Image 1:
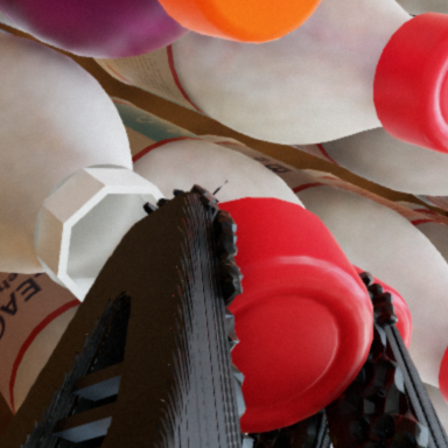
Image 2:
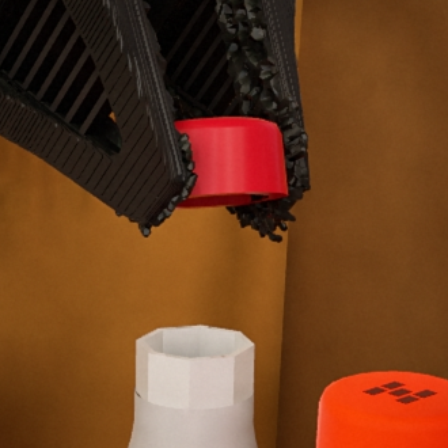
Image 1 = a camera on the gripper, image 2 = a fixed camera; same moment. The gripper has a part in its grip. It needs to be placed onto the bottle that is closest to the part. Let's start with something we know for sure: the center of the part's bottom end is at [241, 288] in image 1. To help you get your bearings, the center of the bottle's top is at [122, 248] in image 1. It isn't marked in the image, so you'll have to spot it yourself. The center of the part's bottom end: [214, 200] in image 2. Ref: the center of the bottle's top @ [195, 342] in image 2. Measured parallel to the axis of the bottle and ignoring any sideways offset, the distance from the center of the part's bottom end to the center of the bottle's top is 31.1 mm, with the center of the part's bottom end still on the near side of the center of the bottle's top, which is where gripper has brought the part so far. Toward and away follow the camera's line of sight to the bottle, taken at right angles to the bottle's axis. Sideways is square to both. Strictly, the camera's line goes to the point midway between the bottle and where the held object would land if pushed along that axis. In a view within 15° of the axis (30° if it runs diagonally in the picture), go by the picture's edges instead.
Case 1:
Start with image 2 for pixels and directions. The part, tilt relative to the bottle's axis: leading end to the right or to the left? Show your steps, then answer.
Leading end at [214, 200]
10 mm back along its center line: [210, 150]
If it were straight, that would be at [215, 151]
The difference has a component of 5.0 px to the left
At about 5.1 px/mm, that's 5.0 / 5.1 = 1.0 mm
Its rear end leans asin(1.0 / 10) = 6° that way, so its leading end points to the right
=> right
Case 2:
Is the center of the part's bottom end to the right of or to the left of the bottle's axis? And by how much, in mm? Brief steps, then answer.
Leading end at [214, 200], bottle at [195, 342]
Gap along the axis ≈ 31.1 mm
Pushed straight on, it lands at [210, 350]
Its miss has a component of 15.2 px to the right
Scale that way ≈ 4.92 px/mm
Offset = 15.2 / 4.92 = 3.1 mm
=> 3.1 mm right
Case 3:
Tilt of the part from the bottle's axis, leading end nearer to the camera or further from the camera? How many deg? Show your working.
If it were straight, the part would be seen about 78° from end-on
It's seen about 95° from end-on
Its rear end leans 95 - 78 = 17° further from the camera, so its leading end points nearer to the camera
=> 17° nearer
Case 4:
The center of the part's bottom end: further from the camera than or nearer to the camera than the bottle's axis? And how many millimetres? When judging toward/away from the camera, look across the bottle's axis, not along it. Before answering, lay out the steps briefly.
Image 2: leading end at [214, 200], bottle at [195, 342]
Image 1: leading end at [241, 288], bottle at [122, 248]
Let g be the gap along the axis, d the offset away from image 2's camera, and s the offset to the right in image 2
s ≈ 3.1 mm
In image 2 it looks 28.0 mm out along the axis: 0.95 g + 0.3 d = 28.0
In image 1 it looks -6.3 mm across the axis (down is positive): 0.9 d - 0.43 s = -6.3
Solving: g = 31.2 mm, d = -5.5 mm
=> 5.5 mm nearer
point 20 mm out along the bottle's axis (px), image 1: [177, 293]
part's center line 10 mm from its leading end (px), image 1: [262, 333]
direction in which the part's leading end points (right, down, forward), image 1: [-0.24, -0.49, 0.84]
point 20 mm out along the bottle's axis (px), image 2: [197, 248]
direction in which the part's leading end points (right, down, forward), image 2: [0.08, 1.00, -0.05]
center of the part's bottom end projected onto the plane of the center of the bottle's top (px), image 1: [145, 218]
